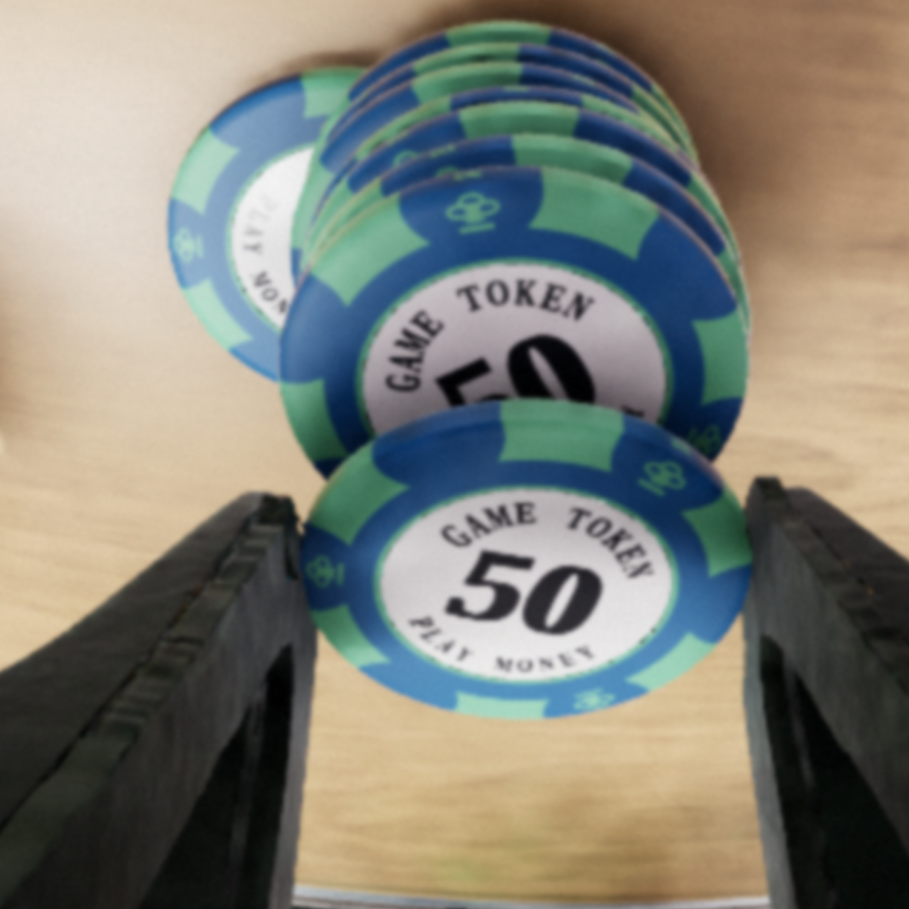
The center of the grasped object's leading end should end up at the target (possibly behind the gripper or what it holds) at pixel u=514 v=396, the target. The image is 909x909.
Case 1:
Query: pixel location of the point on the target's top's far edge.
[520, 560]
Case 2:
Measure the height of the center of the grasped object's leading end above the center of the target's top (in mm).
4.3 mm
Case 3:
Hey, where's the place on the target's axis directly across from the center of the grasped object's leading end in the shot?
[515, 428]
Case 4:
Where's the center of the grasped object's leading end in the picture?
[525, 567]
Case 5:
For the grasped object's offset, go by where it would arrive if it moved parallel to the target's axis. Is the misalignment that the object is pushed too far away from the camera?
Yes
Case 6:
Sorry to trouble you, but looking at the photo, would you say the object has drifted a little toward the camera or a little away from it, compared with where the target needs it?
away
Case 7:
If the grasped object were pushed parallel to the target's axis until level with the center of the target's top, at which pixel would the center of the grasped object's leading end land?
[524, 534]
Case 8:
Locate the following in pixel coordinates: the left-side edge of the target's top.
[276, 398]
